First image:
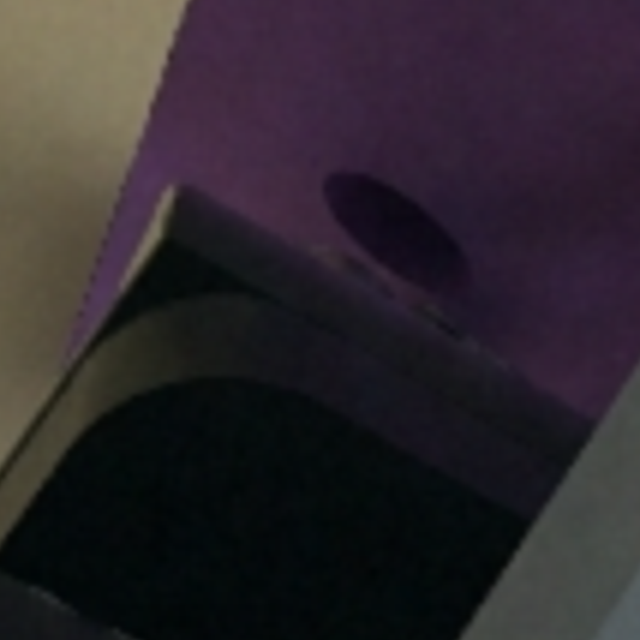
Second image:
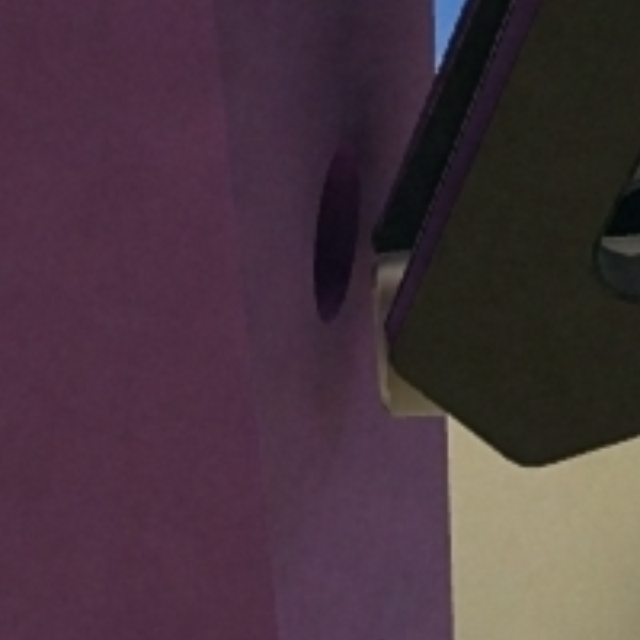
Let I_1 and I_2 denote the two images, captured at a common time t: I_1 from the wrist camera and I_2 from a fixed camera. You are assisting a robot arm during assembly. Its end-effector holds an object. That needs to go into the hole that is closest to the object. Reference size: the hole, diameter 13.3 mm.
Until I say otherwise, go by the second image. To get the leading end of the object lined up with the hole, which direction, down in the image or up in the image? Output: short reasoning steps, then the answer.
Leading end at (378, 335), hole at (337, 232)
Gap along the axis ≈ 3.1 mm
Pushed straight in, it lands at (336, 329)
Its miss has a component of 96.9 px down in the image
Scale that way ≈ 13.89 px/mm
Offset = 96.9 / 13.89 = 7.0 mm
=> Up
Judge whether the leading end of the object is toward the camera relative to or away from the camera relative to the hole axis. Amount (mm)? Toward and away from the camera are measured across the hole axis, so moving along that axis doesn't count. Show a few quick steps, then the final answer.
The second image: leading end at (378, 335), hole at (337, 232)
The first image: leading end at (329, 278), hole at (397, 234)
Let g be the gap along the axis, d the offset away from the second image's camera, and s the offset downward in the second image
s ≈ 7.0 mm
In the second image it looks 3.7 mm out along the axis: 0.98 g + 0.22 d - 0.01 s = 3.7
In the first image it looks -2.1 mm across the axis (right is positive): 0.77 d - 0.64 s = -2.1
Solving: g = 3.2 mm, d = 3.1 mm
=> Away, 3.1 mm
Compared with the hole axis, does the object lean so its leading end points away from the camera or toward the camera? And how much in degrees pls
Toward, 9°
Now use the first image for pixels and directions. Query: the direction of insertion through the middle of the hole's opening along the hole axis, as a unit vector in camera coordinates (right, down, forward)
[0.57, -0.65, 0.50]
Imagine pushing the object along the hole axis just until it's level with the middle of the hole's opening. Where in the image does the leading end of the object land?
(353, 247)
